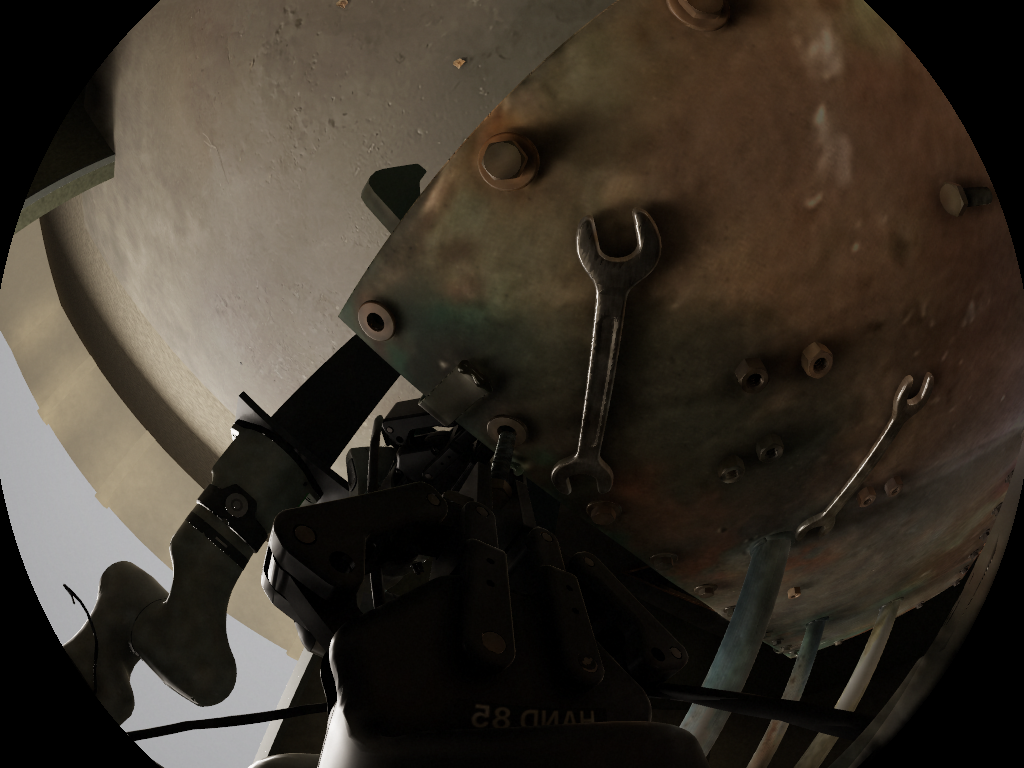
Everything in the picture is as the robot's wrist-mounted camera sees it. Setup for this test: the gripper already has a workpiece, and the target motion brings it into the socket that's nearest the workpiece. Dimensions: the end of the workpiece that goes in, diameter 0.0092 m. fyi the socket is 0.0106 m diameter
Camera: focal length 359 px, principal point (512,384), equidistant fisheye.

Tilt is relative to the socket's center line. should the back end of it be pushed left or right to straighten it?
left

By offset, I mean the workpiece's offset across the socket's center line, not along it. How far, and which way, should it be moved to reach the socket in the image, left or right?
1.2 mm left

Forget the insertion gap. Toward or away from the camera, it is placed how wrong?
Too much toward the camera

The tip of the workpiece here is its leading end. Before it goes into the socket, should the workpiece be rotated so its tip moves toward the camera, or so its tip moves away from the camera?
It should be rotated so its tip moves toward the camera.
